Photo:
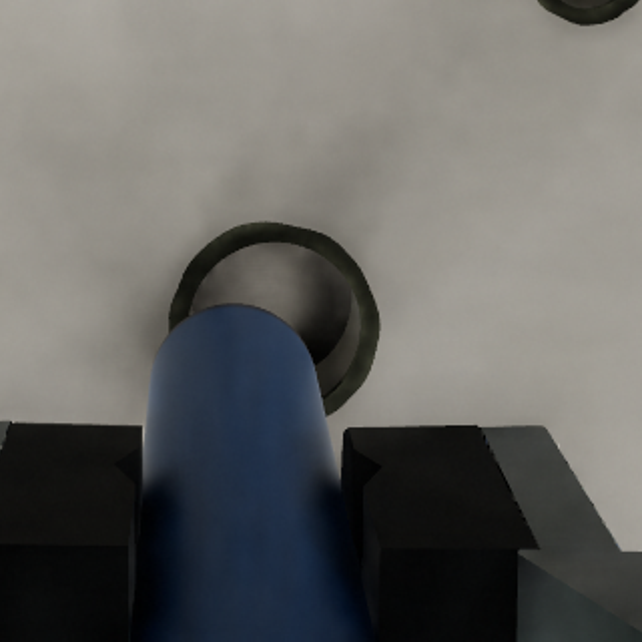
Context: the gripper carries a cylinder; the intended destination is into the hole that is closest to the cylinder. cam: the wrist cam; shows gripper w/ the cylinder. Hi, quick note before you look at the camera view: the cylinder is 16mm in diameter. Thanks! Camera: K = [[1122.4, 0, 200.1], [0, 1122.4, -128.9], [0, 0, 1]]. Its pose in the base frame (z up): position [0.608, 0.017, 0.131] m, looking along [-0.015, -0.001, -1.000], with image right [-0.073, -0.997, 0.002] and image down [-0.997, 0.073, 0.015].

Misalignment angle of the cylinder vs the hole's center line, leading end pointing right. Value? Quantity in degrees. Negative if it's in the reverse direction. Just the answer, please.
0
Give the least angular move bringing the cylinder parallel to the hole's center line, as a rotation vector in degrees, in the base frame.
[0, -1, 0]
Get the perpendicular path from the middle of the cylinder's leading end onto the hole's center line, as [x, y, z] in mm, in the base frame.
[1.7, -4.7, 0.0]
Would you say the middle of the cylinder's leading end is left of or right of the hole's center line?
Left
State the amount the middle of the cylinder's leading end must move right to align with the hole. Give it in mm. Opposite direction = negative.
+5
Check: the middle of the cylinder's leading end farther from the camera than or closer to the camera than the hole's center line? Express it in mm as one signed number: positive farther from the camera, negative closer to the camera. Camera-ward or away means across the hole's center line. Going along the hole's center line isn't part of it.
+2
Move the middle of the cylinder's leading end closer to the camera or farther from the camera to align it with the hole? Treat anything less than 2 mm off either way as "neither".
neither
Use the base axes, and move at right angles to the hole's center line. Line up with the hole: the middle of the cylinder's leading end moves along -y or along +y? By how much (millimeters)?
5 mm -y
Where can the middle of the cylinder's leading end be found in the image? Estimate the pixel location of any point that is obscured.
(232, 384)
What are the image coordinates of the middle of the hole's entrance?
(274, 328)
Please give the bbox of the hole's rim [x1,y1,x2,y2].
[189, 242, 360, 414]
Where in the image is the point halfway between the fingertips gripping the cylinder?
(241, 506)
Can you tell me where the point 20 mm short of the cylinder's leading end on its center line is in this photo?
(241, 502)
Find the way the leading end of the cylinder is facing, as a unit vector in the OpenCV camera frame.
[0.00, -0.01, 1.00]
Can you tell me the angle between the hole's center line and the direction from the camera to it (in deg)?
23
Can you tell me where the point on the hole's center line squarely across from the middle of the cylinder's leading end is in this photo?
(280, 363)
